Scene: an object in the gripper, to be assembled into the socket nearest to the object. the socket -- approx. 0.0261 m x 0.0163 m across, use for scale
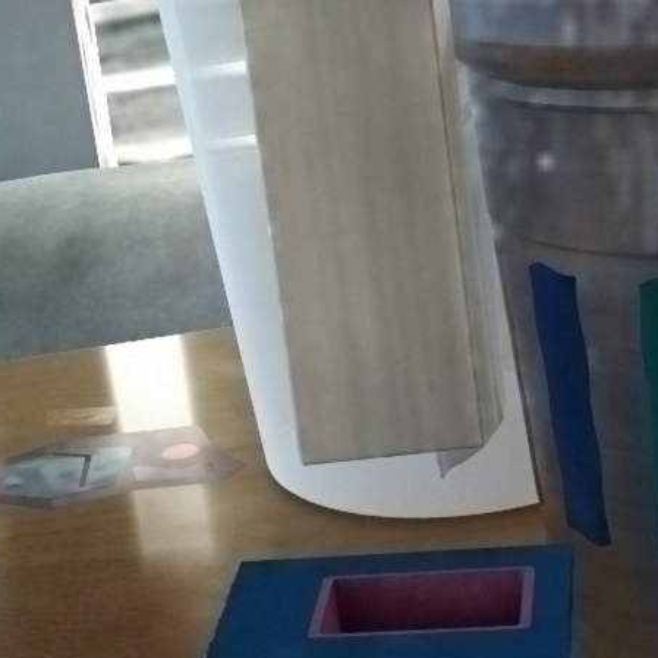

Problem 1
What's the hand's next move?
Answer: Tilt the object's top 14° toward the viewer, pivoting on its bottom. Roll it 3° anticlockwise, as seen from its top. Move the object 0.6 mm to the right and 7.9 mm toward the viewer. Then slide it straight in.
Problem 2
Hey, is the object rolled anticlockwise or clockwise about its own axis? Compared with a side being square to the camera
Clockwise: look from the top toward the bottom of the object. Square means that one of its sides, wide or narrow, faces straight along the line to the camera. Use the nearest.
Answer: clockwise
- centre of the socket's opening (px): (422, 601)
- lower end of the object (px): (400, 448)
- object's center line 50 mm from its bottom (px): (352, 64)
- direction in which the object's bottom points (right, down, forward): [0.15, 0.97, 0.18]
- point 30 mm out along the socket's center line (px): (398, 391)
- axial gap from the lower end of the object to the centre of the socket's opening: 19.0 mm
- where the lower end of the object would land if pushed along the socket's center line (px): (415, 575)
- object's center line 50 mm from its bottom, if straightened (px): (357, 71)
